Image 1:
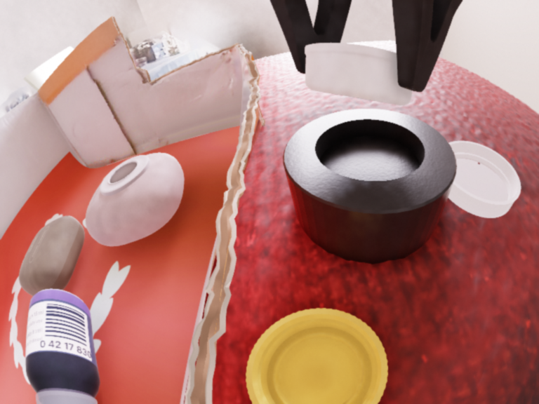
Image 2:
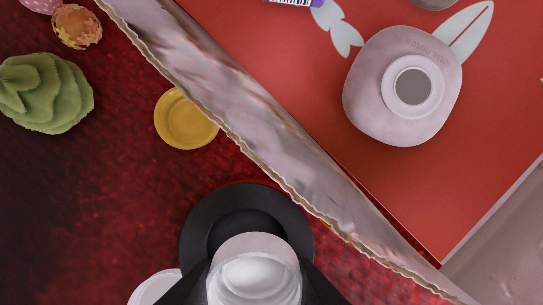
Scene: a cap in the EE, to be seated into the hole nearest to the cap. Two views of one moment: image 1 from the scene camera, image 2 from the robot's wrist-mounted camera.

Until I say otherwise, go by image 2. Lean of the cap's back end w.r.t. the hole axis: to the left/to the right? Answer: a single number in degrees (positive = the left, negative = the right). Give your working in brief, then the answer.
Leading end at [255, 265]
10 mm back along its center line: [254, 285]
If it were straight, that would be at [254, 276]
The difference has a component of 1.2 px to the right
At about 2.81 px/mm, that's 1.2 / 2.81 = 0.4 mm
Its back end leans asin(0.4 / 10) = 2° that way, so its leading end points to the left
Answer: -2

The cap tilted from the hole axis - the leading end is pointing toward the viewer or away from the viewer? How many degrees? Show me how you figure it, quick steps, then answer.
If it were straight, the cap would be seen about 20° from end-on
It's seen about 41° from end-on
Its back end leans 41 - 20 = 21° away from the viewer, so its leading end points toward the viewer
Answer: Toward, 21°

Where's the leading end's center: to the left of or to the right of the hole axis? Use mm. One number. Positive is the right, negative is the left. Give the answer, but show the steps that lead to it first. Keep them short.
Leading end at [255, 265], hole at [246, 250]
Gap along the axis ≈ 16.8 mm
Pushed straight in, it lands at [256, 251]
Its miss has a component of 9.8 px to the right
Scale that way ≈ 2.24 px/mm
Offset = 9.8 / 2.24 = 4.4 mm
Answer: +4.4
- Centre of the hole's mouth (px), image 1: [370, 144]
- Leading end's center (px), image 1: [357, 95]
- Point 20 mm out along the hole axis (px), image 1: [368, 88]
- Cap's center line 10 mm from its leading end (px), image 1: [360, 64]
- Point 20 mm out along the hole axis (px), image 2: [243, 268]
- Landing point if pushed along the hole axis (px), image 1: [360, 140]

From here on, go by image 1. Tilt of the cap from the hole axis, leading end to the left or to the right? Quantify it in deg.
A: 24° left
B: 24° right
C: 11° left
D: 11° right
C

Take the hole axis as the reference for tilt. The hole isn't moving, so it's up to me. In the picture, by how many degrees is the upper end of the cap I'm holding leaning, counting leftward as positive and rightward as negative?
-11°
